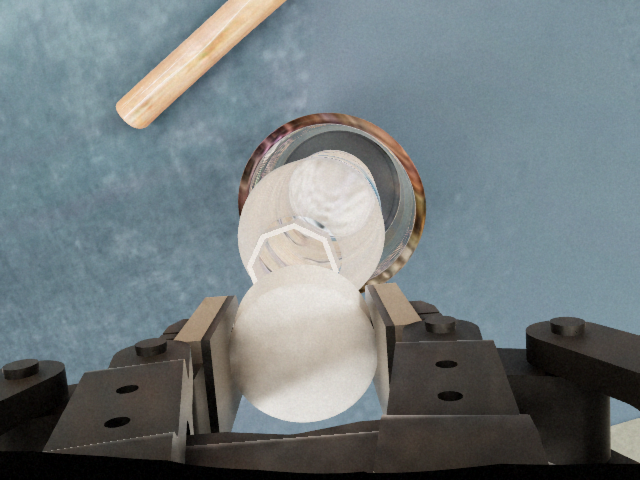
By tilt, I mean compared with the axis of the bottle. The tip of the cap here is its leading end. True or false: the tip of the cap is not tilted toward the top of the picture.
False
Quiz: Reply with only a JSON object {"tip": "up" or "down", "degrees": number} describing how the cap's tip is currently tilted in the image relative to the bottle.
{"tip": "up", "degrees": 5}
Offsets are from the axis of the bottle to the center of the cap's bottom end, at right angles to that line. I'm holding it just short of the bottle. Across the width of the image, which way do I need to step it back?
To the left.
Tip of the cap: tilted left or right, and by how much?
Left by 5°
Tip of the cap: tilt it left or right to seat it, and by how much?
Right by 5°
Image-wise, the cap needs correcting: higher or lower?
Higher
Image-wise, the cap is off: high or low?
Low
